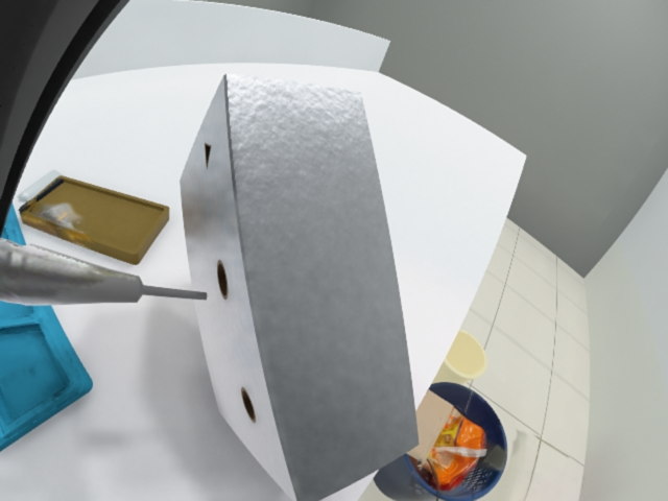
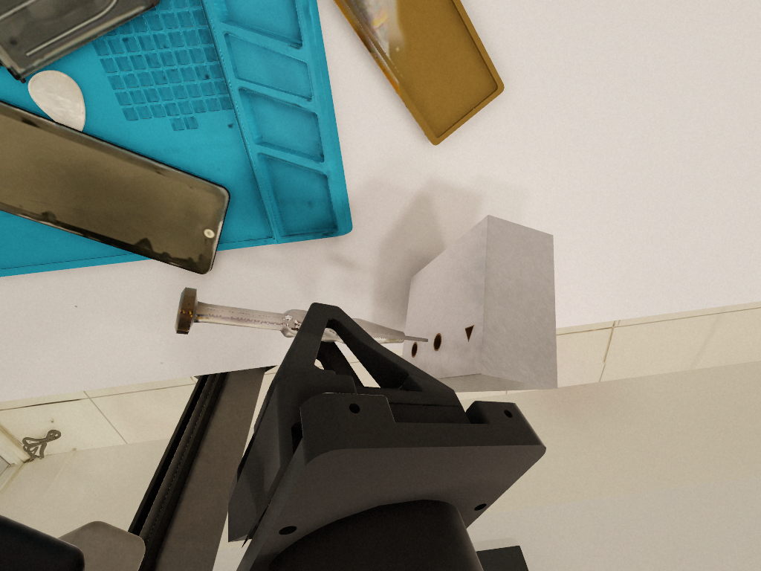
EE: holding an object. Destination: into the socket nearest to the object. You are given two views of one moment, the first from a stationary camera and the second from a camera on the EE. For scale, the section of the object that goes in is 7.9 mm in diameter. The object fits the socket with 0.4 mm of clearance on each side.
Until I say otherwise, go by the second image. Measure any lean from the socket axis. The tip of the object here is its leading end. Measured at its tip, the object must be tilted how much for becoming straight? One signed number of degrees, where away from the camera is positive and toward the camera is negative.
-15°
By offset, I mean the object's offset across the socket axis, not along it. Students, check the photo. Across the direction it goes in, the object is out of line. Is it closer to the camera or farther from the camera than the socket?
Farther
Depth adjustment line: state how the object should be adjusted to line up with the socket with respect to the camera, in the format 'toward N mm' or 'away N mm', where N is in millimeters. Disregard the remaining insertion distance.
toward 4 mm
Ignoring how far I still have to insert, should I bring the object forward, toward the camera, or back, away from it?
I should bring it forward.
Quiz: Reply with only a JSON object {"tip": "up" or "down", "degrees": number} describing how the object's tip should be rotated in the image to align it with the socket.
{"tip": "down", "degrees": 4}
